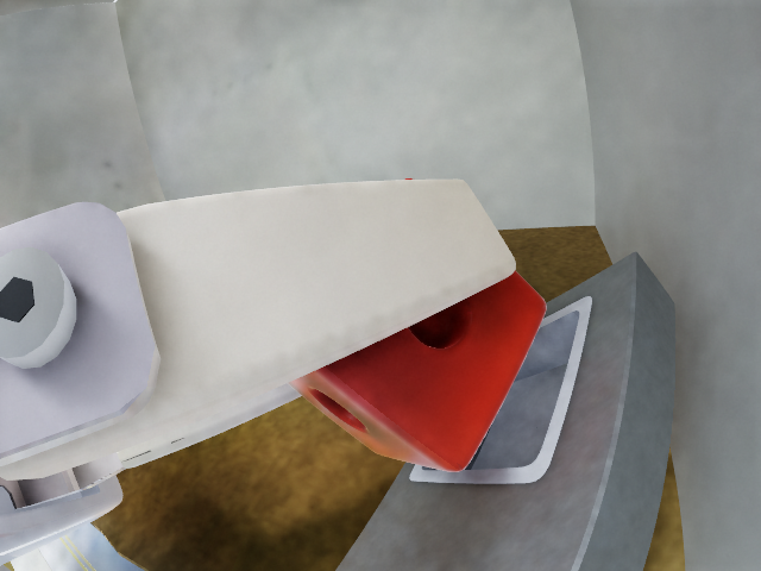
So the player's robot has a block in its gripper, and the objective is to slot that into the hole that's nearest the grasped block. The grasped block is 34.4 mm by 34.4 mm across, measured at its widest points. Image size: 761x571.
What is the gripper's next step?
Roll the block 8 degrees anticlockwise, as seen from its rear end. Shift the block 4 mm toward the top of the picture and 10 mm further from the camera. Then slide it straight in.
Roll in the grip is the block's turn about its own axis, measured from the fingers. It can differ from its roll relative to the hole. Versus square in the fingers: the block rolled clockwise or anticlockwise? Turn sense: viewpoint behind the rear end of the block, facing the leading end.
clockwise
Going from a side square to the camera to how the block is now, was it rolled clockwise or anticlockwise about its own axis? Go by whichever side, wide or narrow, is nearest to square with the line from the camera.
anticlockwise
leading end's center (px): (461, 392)
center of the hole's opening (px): (499, 396)
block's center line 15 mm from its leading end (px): (403, 343)
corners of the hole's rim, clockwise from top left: (478, 356), (581, 307), (535, 466), (418, 470)
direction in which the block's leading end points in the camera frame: [0.75, 0.66, 0.05]
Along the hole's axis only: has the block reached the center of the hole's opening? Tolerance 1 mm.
no
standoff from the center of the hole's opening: 12 mm
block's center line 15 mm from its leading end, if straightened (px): (403, 343)
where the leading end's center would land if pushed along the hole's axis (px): (503, 426)
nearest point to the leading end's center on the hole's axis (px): (461, 363)
